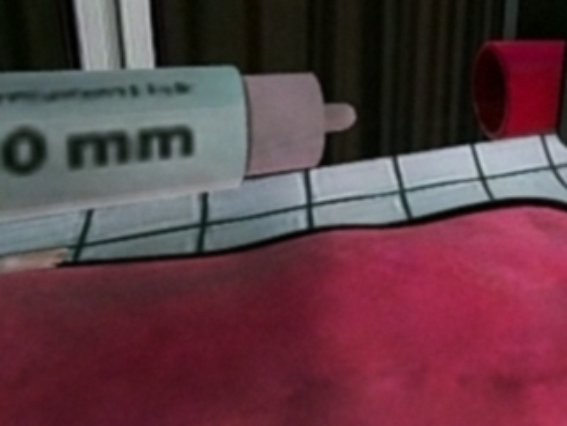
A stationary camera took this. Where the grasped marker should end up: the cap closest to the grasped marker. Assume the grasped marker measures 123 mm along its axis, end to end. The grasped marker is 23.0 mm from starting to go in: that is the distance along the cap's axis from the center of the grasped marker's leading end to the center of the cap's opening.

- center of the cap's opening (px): (489, 90)
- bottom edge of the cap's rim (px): (492, 133)
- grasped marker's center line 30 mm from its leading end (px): (91, 138)
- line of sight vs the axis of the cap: 68 deg
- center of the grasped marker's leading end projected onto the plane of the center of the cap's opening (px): (503, 102)

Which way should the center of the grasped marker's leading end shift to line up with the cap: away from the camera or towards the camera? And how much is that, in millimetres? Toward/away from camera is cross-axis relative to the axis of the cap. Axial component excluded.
away, 5 mm

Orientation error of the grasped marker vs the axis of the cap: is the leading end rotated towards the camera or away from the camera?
away

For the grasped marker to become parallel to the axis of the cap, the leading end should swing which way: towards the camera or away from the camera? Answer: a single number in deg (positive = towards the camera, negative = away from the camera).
12
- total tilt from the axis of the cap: 12 deg
